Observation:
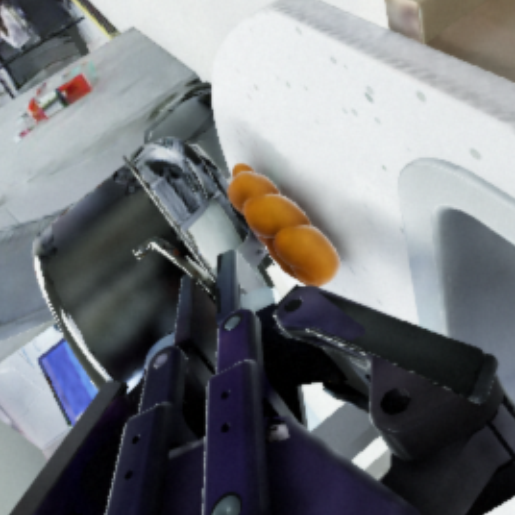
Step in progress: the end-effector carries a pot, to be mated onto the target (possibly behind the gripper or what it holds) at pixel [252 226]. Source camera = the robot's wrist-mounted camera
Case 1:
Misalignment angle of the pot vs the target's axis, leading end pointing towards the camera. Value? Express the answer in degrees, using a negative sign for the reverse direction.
3
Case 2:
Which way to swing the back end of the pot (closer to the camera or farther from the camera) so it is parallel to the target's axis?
Closer
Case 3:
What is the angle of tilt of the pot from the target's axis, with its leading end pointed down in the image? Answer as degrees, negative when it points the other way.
-1
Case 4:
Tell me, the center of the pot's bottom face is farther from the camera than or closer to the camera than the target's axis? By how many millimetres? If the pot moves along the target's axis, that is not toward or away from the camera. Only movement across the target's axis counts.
Can't tell exactly from this view: somewhere between 19.0 mm closer and 4.0 mm farther. I'd look again from closer, or from another side.
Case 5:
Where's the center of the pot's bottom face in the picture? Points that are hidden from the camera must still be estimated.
(204, 265)
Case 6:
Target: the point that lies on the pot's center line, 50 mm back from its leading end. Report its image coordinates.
(118, 330)
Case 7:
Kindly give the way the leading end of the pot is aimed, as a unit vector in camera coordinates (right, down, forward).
[0.81, -0.57, 0.14]
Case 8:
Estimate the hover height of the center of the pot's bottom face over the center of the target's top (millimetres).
29.8 mm
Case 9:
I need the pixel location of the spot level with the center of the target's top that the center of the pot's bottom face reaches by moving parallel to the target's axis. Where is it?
(254, 229)
